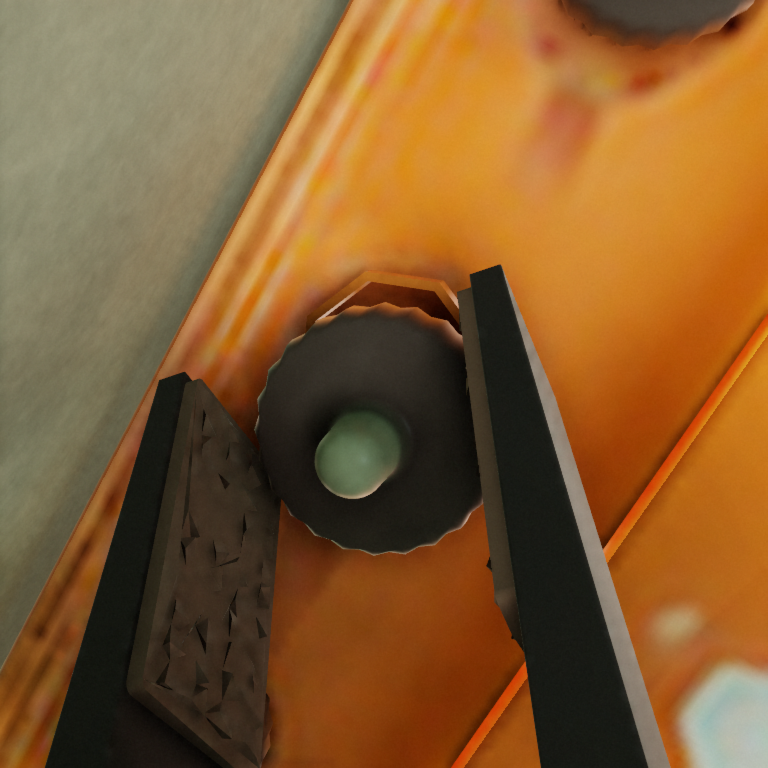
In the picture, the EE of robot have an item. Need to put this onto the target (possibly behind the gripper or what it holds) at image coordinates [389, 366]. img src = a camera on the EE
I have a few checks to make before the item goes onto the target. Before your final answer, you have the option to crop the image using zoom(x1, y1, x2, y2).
zoom(190, 180, 620, 610)
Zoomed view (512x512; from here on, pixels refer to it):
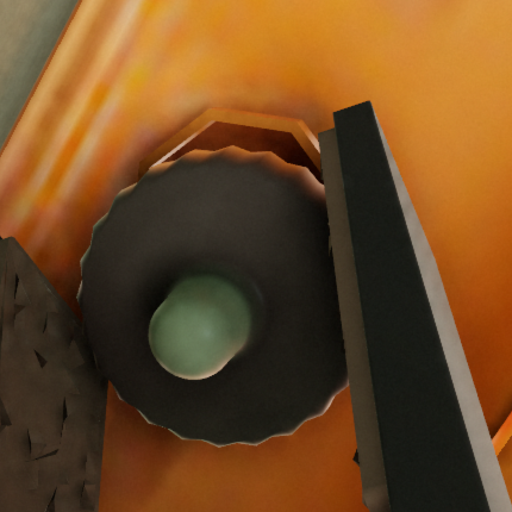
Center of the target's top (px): (237, 222)
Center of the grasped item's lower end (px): (234, 288)
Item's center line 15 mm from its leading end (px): (206, 320)
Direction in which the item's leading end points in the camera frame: [0.21, -0.19, 0.96]
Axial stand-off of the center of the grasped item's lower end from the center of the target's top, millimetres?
Hard to tell from nearly end-on: probably 6 to 21 mm. A side view would help.
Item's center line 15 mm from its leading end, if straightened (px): (212, 316)
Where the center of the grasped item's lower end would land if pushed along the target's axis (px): (245, 273)
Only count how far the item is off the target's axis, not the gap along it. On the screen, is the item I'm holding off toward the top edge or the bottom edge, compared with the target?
bottom
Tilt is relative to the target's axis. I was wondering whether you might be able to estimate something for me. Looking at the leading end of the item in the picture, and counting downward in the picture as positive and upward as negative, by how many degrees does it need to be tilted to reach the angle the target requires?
+2°
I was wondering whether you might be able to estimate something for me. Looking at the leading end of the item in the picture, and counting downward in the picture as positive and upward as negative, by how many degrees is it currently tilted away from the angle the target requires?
-2°
